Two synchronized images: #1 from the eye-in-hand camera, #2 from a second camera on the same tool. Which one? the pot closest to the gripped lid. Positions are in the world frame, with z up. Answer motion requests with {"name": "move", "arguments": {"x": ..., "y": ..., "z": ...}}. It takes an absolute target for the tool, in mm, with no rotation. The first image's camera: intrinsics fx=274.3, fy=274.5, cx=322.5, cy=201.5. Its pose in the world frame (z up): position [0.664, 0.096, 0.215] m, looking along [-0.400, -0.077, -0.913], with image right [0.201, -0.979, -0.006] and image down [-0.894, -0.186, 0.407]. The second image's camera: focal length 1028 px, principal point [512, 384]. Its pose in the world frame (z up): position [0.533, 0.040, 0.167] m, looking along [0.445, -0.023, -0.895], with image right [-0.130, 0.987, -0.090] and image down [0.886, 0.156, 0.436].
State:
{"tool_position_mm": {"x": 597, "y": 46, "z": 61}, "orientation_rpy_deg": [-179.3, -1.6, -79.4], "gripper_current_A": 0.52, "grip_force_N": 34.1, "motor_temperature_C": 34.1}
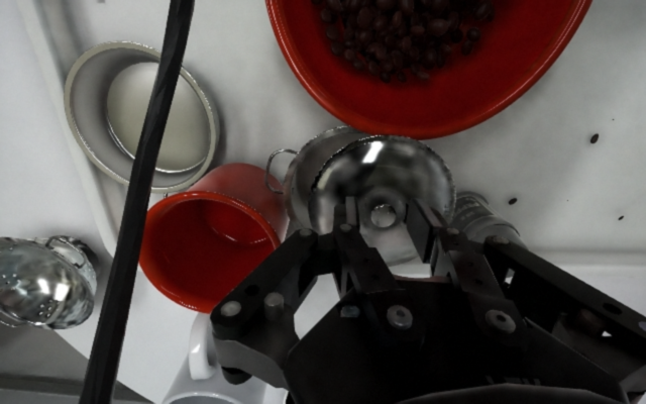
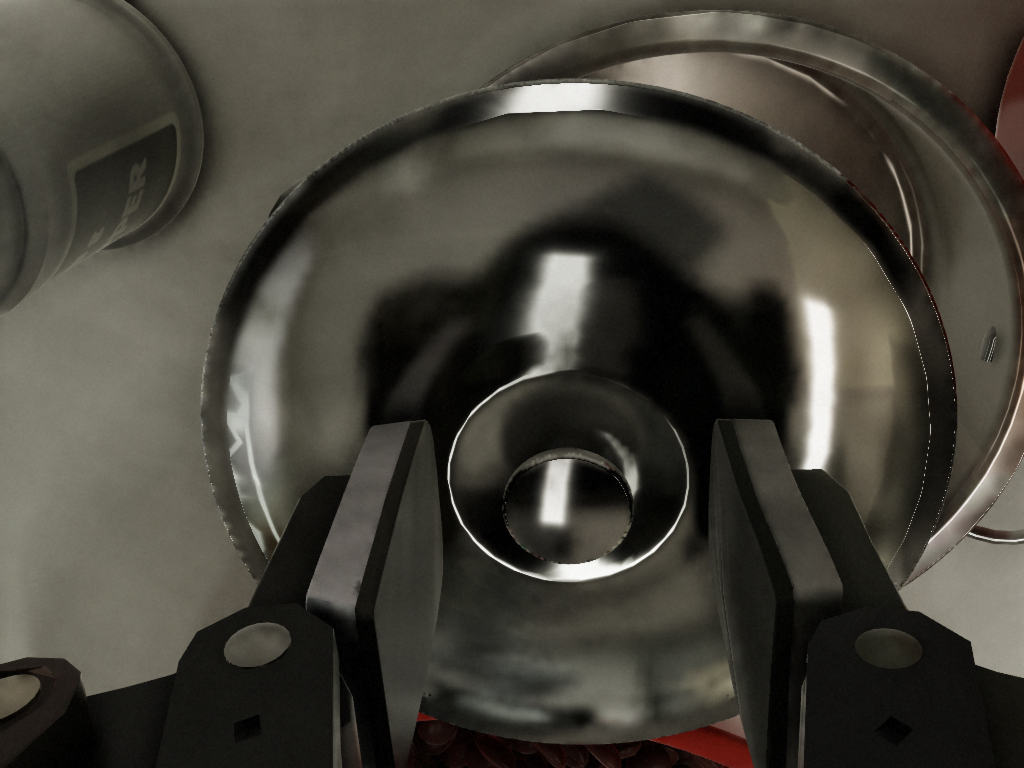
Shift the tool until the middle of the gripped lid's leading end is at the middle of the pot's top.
{"name": "move", "arguments": {"x": 593, "y": 62, "z": 39}}
